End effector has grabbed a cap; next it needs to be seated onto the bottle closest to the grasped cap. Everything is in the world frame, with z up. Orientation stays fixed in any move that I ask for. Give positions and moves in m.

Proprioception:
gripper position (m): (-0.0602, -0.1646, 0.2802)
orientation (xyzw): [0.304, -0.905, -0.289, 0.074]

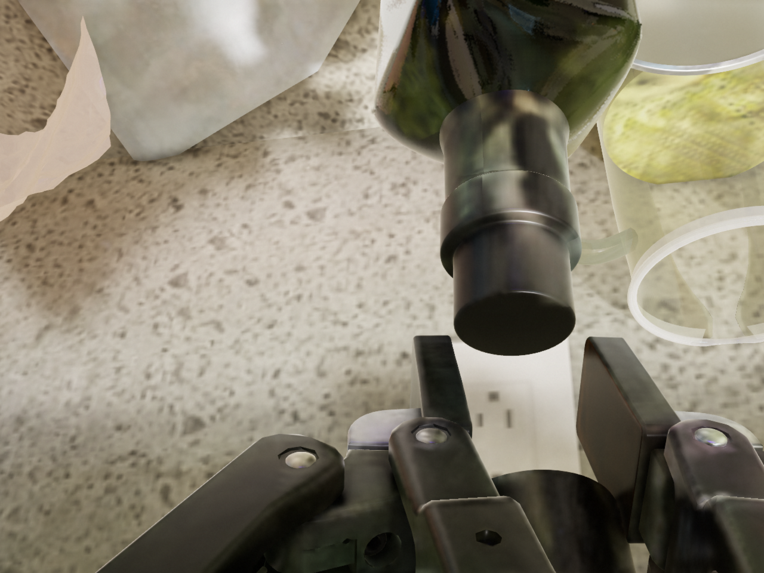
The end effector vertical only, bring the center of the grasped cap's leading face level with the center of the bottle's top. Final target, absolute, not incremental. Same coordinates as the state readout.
(-0.0602, -0.1646, 0.2389)
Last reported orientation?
[0.304, -0.905, -0.289, 0.074]
